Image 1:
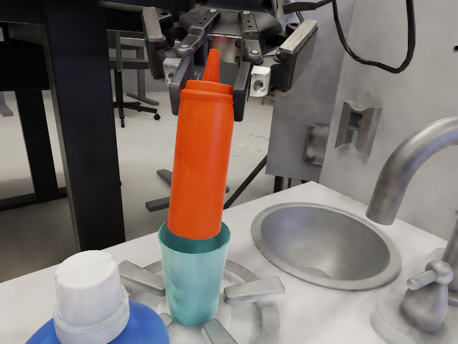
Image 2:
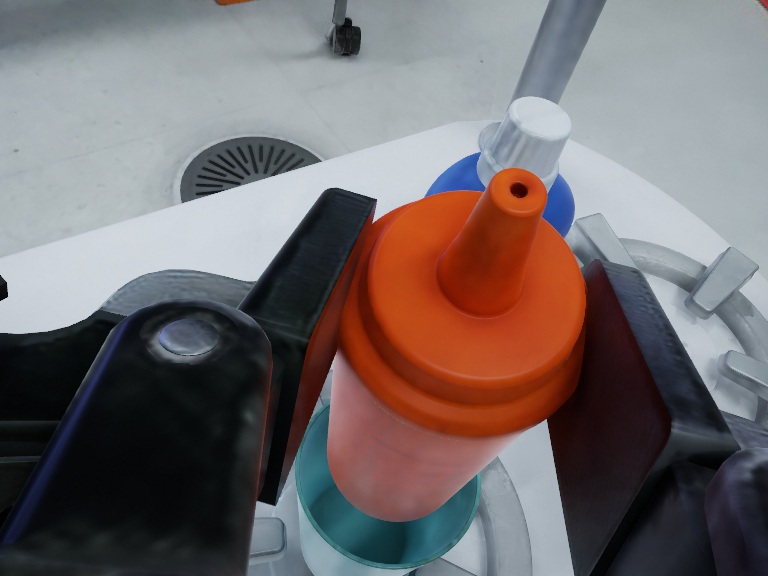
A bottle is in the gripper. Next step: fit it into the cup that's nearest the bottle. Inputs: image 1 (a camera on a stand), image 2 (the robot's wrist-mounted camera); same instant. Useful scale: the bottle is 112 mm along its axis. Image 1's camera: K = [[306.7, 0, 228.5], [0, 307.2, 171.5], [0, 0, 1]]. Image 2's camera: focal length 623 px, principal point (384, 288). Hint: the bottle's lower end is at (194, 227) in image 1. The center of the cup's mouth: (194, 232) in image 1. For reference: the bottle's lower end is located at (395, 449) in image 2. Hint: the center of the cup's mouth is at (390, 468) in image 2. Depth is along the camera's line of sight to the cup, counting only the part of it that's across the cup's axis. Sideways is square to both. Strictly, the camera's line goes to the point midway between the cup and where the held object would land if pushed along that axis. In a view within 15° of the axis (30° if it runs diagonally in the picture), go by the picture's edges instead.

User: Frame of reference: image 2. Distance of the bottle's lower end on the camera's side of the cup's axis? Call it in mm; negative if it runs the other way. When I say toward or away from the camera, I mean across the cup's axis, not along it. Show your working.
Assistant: Image 2: bottom at (395, 449), cup at (390, 468)
Image 1: bottom at (194, 227), cup at (194, 232)
Let g be the gap along the axis, d the offset away from image 2's camera, and s the offset to the right in image 2
s ≈ -0.8 mm
In image 2 it looks 4.7 mm out along the axis: 0.38 g + 0.92 d + 0.01 s = 4.7
In image 1 it looks 2.9 mm out along the axis: 0.83 g - 0.5 d + 0.24 s = 2.9
Solving: g = 5.5 mm, d = 2.9 mm
Answer: -2.9
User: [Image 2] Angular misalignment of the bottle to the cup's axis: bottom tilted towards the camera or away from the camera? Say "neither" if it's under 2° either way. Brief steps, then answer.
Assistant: If it were straight, the bottle would be seen about 24° from end-on
It's seen about 14° from end-on
Its tail end leans 24 - 14 = 10° towards the camera, so its bottom points away from the camera
Answer: Away
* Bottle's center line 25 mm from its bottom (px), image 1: (198, 191)
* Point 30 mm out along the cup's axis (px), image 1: (195, 192)
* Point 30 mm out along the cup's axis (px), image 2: (414, 420)
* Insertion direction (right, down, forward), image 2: [-0.17, 0.58, 0.80]
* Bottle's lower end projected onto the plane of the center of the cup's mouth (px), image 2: (392, 457)
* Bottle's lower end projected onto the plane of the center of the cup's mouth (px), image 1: (193, 234)
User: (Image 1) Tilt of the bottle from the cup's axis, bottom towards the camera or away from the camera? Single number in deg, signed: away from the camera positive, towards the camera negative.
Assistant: -9
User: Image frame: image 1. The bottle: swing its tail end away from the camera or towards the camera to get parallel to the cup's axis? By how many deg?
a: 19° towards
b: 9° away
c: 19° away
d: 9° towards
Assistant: d
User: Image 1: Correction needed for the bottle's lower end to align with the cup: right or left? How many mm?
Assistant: 0.5 mm right
